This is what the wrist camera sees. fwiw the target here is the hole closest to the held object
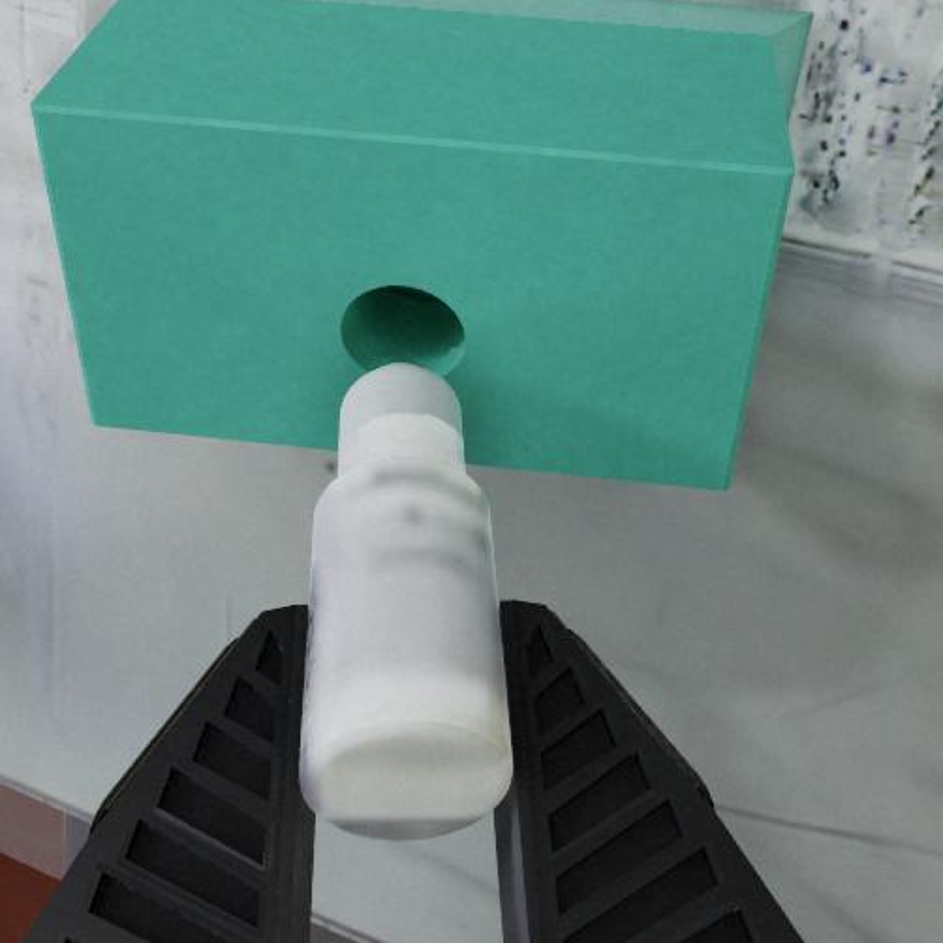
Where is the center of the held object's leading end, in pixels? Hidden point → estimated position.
(400, 381)

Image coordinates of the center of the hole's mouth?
(402, 336)

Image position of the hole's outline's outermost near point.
(414, 287)

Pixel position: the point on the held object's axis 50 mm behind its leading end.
(406, 768)

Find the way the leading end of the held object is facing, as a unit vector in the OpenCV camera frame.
[-0.06, -0.58, 0.81]

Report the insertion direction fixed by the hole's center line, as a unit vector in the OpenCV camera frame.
[0.11, -0.56, 0.82]

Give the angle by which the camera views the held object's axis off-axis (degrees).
42 degrees

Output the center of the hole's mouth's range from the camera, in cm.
15.1 cm

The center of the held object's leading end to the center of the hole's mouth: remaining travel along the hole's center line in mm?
3 mm

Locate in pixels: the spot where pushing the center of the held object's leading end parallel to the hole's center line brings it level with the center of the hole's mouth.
(404, 365)

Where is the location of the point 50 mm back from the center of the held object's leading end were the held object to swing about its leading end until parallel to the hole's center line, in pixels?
(306, 759)

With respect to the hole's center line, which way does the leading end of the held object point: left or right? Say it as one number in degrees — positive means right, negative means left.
-10

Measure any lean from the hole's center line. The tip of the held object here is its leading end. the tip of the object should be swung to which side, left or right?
right

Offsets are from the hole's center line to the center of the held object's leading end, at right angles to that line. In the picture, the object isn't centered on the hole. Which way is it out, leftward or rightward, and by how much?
Rightward, 1 mm

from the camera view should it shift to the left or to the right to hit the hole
to the left

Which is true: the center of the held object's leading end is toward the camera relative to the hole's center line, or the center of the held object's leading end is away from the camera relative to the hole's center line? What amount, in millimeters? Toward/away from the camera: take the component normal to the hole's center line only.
Away, 4 mm
